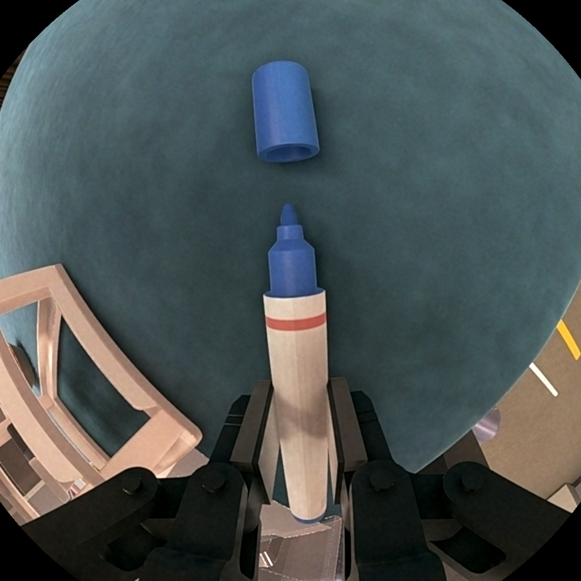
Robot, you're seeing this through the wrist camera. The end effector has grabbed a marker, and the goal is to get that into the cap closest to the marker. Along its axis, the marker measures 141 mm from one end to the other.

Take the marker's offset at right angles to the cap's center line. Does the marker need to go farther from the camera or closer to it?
Farther from the camera, by 4 mm.
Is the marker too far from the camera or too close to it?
Too close to the camera, by 4 mm.
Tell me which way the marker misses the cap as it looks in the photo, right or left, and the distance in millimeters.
Left, 2 millimeters
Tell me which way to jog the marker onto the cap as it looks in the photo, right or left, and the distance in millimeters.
Right, 2 millimeters
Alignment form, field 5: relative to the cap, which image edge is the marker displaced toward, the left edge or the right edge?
Left edge
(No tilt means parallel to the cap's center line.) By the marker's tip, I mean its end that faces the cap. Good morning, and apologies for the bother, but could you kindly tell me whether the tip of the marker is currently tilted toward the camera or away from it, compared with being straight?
Away
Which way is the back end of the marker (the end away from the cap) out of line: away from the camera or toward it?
Toward it
